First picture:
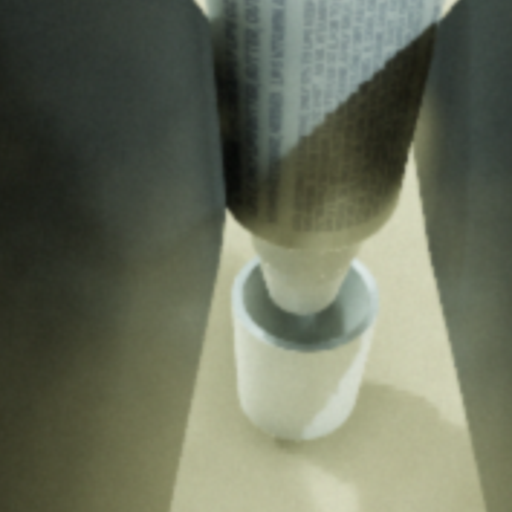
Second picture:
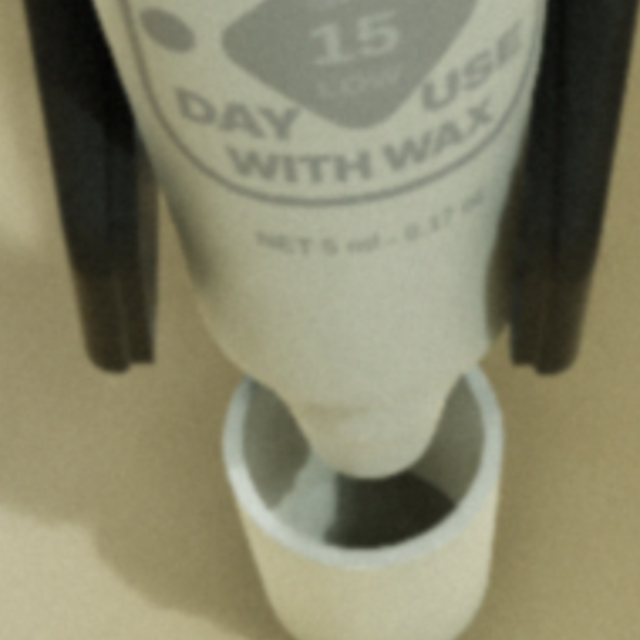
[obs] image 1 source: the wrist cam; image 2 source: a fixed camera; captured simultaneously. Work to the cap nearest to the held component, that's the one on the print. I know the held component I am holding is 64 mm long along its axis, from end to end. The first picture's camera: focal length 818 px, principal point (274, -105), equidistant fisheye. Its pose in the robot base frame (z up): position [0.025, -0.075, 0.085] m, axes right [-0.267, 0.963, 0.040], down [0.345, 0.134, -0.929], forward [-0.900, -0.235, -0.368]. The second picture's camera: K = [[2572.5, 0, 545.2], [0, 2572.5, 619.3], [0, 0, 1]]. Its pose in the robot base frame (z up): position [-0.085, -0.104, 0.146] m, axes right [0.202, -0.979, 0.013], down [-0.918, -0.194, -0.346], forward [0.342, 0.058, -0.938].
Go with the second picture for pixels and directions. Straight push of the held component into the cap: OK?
Not yet. Swing the held component's back end 4° to the near side, pivoting on its leading end. Then push it straight in.
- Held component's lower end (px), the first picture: (302, 290)
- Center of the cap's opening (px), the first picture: (306, 294)
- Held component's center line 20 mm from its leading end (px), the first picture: (315, 151)
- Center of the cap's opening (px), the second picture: (363, 437)
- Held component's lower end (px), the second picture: (370, 426)
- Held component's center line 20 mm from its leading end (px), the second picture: (350, 218)
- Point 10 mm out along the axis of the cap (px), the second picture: (352, 355)
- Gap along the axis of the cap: 0.9 mm
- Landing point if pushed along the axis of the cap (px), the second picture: (371, 433)
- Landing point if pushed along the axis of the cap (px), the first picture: (301, 296)
